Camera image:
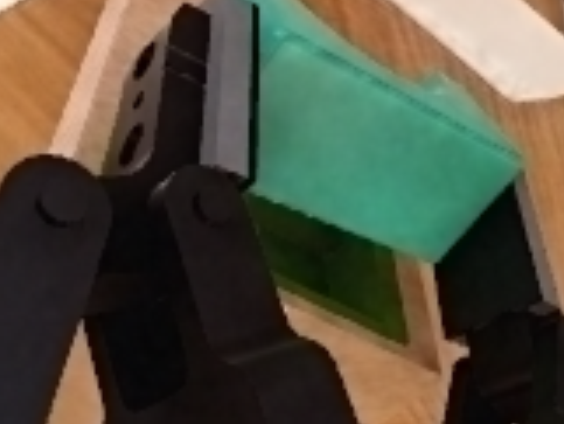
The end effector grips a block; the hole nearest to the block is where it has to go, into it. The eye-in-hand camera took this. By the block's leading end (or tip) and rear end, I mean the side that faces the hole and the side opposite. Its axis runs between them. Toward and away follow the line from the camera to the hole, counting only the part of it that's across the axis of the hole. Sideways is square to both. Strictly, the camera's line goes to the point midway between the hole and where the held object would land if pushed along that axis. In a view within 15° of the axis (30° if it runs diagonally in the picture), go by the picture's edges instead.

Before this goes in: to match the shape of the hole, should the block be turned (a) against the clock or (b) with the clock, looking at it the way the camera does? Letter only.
b

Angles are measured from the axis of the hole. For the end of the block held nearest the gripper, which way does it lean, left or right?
left

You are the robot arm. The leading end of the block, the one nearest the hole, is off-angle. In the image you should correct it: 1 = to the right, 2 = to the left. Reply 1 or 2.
2

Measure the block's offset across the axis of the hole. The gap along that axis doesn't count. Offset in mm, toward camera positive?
4 mm

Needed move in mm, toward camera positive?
-4 mm

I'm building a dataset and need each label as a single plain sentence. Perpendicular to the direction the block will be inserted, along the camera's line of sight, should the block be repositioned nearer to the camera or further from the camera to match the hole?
It should be repositioned further from the camera.

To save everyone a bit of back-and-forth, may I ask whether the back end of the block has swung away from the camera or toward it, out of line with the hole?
Away
